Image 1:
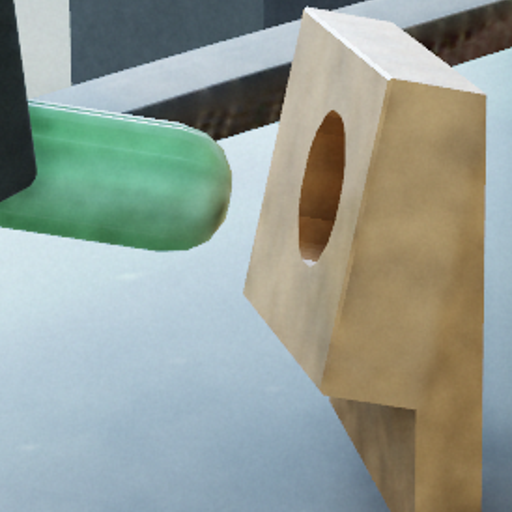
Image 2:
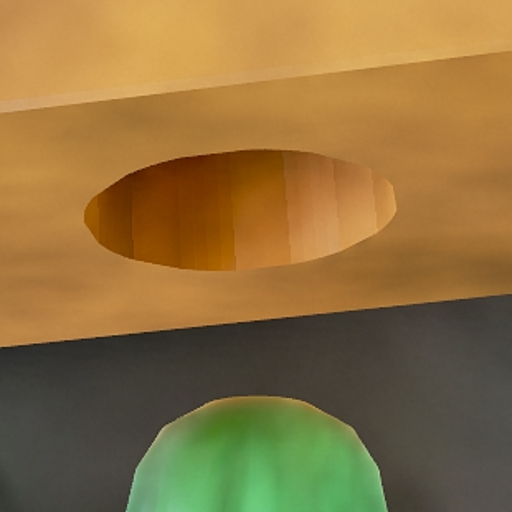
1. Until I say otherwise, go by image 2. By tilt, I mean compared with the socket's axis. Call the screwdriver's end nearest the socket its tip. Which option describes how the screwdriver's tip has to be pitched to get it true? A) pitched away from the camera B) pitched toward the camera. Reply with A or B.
A
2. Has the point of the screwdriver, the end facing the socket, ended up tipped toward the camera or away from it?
Toward the camera
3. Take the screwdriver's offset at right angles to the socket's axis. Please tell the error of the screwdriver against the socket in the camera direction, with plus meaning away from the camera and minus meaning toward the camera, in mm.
+3.7 mm
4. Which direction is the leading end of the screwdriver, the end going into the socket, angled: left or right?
right
